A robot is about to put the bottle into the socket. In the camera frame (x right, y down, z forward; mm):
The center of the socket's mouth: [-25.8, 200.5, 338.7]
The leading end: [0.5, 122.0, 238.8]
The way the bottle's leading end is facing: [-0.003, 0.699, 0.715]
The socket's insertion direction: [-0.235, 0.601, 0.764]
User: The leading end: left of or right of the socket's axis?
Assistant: left
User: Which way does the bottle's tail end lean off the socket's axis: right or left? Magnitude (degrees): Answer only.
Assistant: left, 13 degrees
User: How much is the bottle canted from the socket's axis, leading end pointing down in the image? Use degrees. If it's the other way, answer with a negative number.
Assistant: 6
